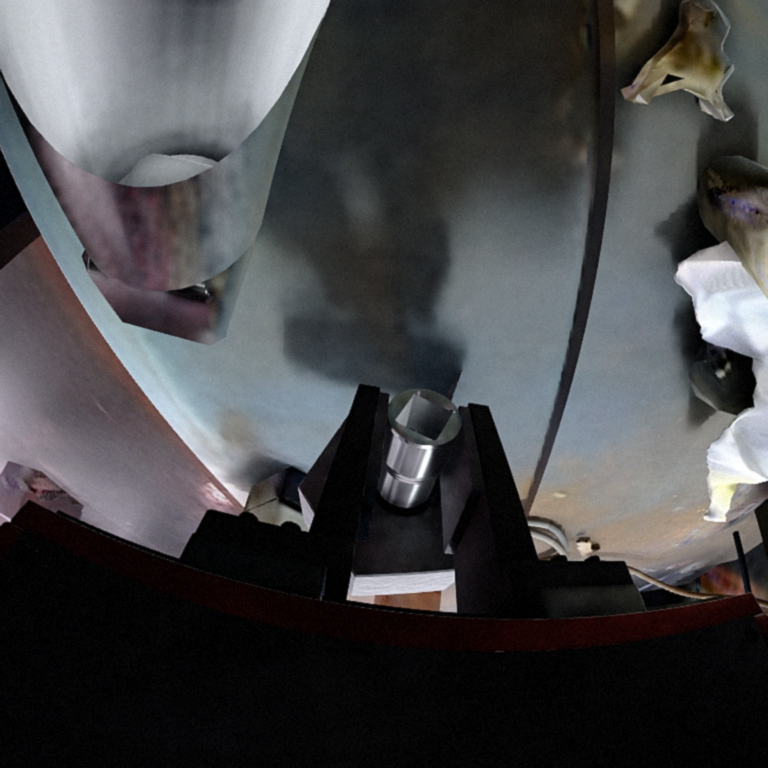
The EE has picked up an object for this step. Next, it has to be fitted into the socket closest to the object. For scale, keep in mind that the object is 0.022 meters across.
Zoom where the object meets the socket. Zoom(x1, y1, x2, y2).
zoom(330, 400, 510, 580)
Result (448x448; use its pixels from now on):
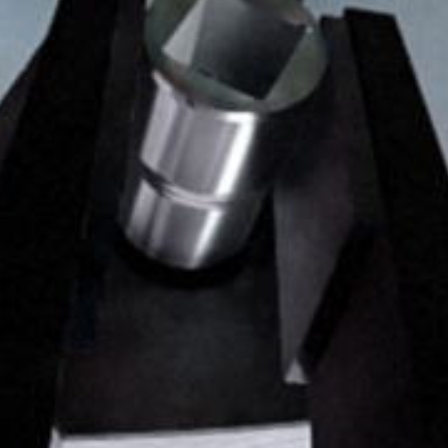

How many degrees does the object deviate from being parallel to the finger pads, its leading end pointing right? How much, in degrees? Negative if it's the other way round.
+1

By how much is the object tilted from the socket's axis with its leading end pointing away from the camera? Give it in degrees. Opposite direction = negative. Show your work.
Leading end at (184, 209)
30 mm back along its center line: (223, 79)
If it were straight, that would be at (223, 95)
The difference has a component of 15.5 px away from the camera
At about 6.84 px/mm, that's 15.5 / 6.84 = 2.3 mm
Its tail end leans asin(2.3 / 30) = 4° that way, so its leading end points toward the camera
=> -4

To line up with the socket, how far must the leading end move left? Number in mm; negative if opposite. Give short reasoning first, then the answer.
Leading end at (184, 209), socket at (185, 213)
Gap along the axis ≈ 0.9 mm
Pushed straight in, it lands at (183, 212)
Its miss has a component of 1.9 px left
Scale that way ≈ 6.95 px/mm
Offset = 1.9 / 6.95 = 0.3 mm
=> -0.3

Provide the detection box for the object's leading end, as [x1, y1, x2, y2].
[116, 153, 252, 270]

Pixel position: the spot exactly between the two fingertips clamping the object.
(214, 83)

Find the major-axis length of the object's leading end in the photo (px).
138 px

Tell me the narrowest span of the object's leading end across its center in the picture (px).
115 px

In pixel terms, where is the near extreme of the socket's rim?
(159, 285)

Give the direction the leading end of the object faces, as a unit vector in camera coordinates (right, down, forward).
[-0.12, 0.71, 0.69]

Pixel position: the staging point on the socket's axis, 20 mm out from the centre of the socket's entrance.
(209, 143)

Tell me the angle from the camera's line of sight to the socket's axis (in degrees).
28°
